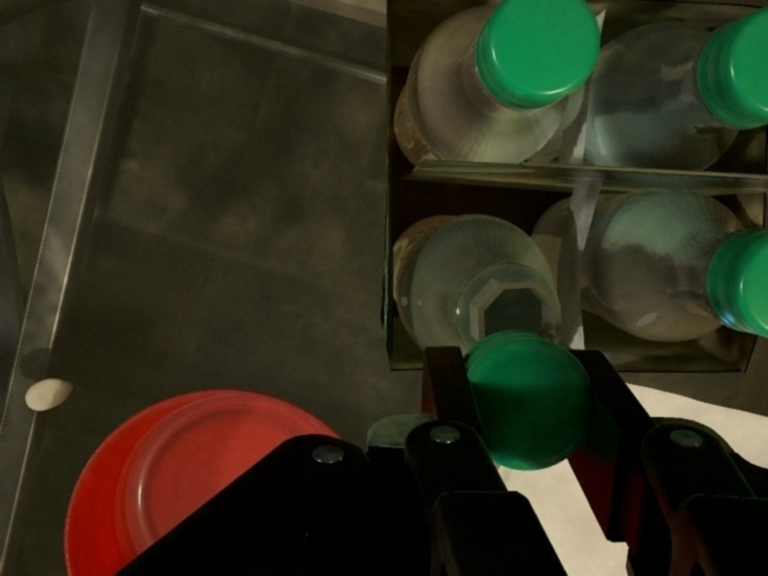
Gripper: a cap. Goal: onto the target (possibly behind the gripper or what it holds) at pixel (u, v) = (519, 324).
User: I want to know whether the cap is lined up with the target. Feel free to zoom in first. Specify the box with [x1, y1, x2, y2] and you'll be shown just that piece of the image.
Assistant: [330, 220, 640, 530]
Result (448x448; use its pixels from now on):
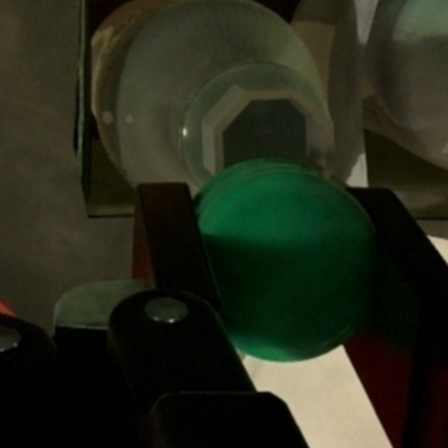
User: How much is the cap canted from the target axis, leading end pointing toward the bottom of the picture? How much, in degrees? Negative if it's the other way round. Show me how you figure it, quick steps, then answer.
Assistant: Leading end at [266, 246]
10 mm back along its center line: [279, 259]
If it were straight, that would be at [281, 262]
The difference has a component of 3.0 px toward the top of the picture
At about 7.27 px/mm, that's 3.0 / 7.27 = 0.4 mm
Its rear end leans asin(0.4 / 10) = 2° that way, so its leading end points toward the bottom of the picture
Answer: +2
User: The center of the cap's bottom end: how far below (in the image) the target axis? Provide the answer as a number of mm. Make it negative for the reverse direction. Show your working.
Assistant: Leading end at [266, 246], target at [274, 150]
Gap along the axis ≈ 16.8 mm
Pushed straight on, it lands at [244, 221]
Its miss has a component of 71.4 px toward the bottom of the picture
Scale that way ≈ 6.26 px/mm
Offset = 71.4 / 6.26 = 11.4 mm
Answer: +11.4
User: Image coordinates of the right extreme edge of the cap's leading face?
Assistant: [354, 245]
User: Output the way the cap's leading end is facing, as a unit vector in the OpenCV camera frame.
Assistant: [-0.01, -0.06, 1.00]
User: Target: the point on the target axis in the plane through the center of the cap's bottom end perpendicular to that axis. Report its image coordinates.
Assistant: [299, 167]
